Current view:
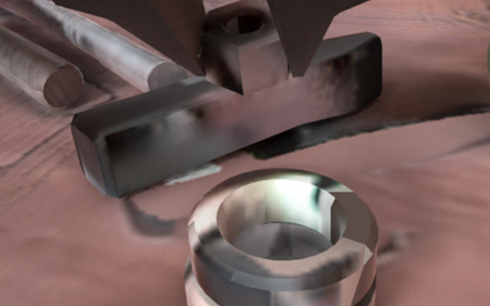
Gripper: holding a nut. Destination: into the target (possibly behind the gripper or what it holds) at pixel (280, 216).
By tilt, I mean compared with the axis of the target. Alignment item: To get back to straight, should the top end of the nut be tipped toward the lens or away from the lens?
The top end should be tipped 15.1° away from the lens.
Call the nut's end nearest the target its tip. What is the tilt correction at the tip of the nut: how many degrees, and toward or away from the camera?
15.1° toward the camera
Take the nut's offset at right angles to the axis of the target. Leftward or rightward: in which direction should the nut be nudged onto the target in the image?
Rightward
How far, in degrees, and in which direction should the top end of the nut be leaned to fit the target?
2.5° to the right
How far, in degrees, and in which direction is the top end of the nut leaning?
2.5° to the left
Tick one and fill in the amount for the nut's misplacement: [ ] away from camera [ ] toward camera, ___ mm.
Toward camera, 3.1 mm
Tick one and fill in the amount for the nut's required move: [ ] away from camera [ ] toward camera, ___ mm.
Away from camera, 3.1 mm
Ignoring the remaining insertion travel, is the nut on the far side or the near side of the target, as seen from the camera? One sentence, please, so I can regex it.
It is on the near side.
